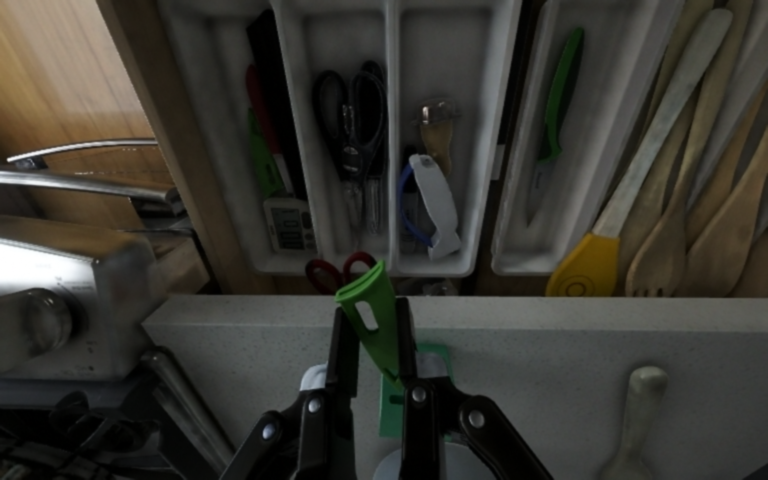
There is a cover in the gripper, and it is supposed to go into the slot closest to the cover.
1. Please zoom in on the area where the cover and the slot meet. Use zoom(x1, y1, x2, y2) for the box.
zoom(340, 330, 440, 430)
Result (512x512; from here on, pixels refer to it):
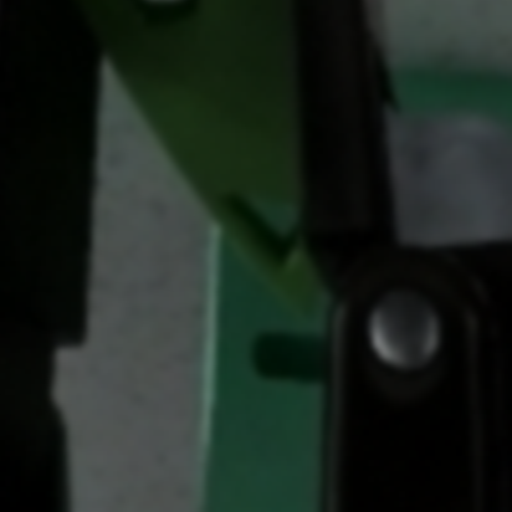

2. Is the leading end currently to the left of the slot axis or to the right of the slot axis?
Left

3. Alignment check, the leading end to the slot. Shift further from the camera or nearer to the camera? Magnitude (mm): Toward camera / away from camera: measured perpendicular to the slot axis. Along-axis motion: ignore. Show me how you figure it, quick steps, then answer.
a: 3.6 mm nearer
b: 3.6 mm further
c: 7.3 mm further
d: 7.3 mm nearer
Leading end at (306,304), slot at (308,358)
Gap along the axis ≈ 18.3 mm
Pushed straight in, it lands at (295,382)
Its miss has a component of 26.8 px nearer to the camera
Scale that way ≈ 7.51 px/mm
Offset = 26.8 / 7.51 = 3.6 mm
Answer: b

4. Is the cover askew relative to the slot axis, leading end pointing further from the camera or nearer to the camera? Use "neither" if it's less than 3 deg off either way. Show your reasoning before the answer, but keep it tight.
Leading end at (306,304)
50 mm back along its center line: (236,68)
If it were straight, that would be at (343,41)
The difference has a component of 39.0 px nearer to the camera
At about 7.54 px/mm, that's 39.0 / 7.54 = 5.2 mm
Its tail end leans asin(5.2 / 50) = 6° that way, so its leading end points further from the camera
Answer: Further

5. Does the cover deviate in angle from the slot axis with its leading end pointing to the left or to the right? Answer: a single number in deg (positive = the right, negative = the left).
+13

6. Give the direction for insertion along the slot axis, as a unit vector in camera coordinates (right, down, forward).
[-0.05, 0.87, 0.49]

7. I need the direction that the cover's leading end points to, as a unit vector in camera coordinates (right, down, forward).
[0.19, 0.83, 0.53]

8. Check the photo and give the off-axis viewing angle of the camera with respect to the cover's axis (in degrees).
28

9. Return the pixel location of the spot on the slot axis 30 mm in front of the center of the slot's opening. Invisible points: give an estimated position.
(328,225)
